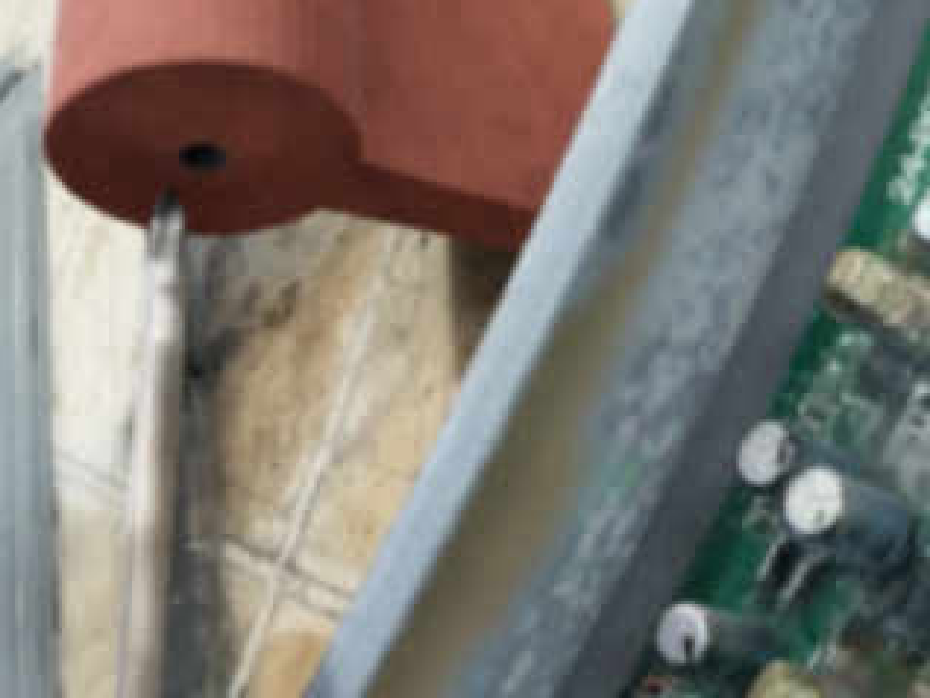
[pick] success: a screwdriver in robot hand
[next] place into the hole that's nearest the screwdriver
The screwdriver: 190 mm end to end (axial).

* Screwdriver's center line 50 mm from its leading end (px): (143, 580)
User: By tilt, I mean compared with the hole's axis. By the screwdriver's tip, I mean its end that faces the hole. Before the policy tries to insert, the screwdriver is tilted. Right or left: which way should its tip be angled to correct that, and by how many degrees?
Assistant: Left, 2 degrees
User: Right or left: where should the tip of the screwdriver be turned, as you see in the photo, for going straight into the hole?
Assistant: left
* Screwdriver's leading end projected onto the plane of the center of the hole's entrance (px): (172, 169)
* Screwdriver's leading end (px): (171, 188)
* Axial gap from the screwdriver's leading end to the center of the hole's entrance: 3.0 mm
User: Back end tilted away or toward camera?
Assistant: away
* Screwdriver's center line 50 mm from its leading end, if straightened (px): (154, 574)
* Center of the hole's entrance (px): (202, 156)
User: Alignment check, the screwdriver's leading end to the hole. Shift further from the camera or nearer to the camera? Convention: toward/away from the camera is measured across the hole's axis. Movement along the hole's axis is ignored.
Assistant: Nearer
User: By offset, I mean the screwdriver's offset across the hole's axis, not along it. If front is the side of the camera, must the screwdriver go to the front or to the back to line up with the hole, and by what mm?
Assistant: To the front, 3.1 mm.
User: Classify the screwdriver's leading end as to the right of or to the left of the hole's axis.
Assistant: Left
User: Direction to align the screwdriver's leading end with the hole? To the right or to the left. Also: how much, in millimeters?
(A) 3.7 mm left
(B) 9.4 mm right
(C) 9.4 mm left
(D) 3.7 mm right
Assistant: D
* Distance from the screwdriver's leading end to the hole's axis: 4.9 mm
